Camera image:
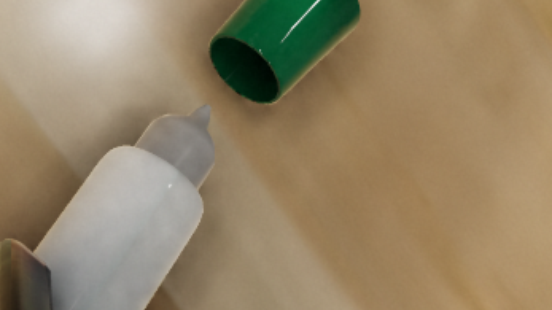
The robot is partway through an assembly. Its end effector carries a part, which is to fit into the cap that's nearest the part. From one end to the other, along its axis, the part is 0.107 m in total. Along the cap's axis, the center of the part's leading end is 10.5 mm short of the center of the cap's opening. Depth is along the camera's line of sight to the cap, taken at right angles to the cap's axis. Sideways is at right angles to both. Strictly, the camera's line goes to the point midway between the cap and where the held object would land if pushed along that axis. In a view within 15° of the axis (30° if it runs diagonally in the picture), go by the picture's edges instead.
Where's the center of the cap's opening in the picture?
[244, 70]
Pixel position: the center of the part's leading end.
[208, 106]
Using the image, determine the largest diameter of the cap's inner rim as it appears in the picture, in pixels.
83 px
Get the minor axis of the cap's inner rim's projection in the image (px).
43 px
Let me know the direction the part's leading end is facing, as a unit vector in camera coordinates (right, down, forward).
[0.51, -0.71, 0.48]
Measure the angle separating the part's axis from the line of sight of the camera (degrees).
63 deg
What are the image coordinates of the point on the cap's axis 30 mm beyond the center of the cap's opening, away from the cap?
[127, 193]
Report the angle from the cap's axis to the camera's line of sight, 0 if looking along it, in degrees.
59 deg
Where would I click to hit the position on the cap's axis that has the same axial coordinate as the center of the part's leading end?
[205, 110]
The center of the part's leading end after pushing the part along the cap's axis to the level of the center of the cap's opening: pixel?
[246, 65]
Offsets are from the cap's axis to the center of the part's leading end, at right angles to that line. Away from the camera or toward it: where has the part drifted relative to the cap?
Toward it
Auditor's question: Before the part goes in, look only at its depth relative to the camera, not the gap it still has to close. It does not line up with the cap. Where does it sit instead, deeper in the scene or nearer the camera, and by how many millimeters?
Nearer the camera, 1.7 mm
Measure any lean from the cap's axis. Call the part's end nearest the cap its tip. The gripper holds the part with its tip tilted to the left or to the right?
The tip is tilted to the left.
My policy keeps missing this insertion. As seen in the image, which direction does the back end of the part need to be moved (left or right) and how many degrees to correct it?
Left, 8 degrees
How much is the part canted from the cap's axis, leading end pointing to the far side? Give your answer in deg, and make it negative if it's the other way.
-1
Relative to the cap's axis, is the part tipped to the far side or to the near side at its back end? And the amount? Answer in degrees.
far side, 1 deg
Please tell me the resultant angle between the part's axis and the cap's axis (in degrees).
8 deg
